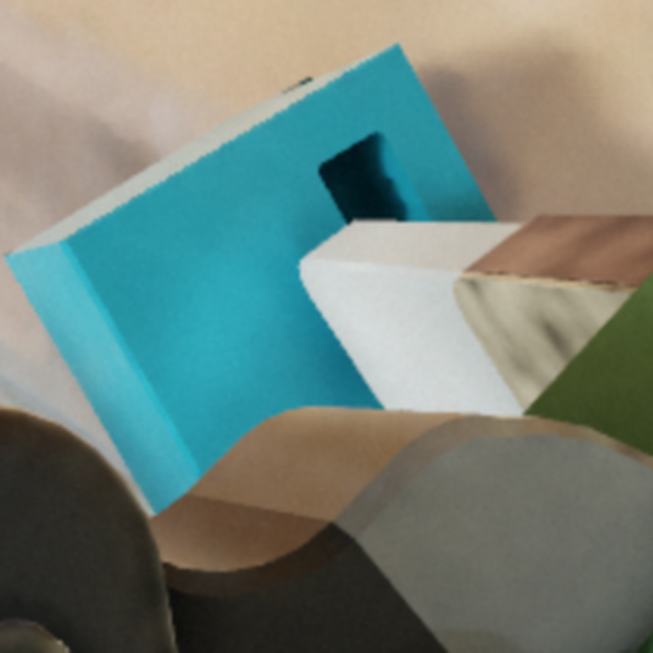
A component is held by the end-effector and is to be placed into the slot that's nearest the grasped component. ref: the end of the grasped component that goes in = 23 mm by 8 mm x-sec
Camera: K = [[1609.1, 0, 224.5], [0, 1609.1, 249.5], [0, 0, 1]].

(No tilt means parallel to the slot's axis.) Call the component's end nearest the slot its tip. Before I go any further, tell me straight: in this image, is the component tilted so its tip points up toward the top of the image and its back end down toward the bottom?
Yes
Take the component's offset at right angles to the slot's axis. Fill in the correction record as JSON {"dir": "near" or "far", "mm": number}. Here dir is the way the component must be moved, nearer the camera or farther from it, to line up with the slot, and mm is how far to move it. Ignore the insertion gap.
{"dir": "far", "mm": 5.7}
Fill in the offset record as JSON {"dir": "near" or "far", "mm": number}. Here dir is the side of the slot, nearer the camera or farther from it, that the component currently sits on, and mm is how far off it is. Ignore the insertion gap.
{"dir": "near", "mm": 5.7}
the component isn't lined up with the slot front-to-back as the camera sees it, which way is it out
forward, toward the camera
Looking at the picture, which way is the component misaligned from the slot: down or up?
Down
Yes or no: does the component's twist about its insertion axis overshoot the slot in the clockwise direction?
No
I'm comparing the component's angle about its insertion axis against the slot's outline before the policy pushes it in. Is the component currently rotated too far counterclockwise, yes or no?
Yes.
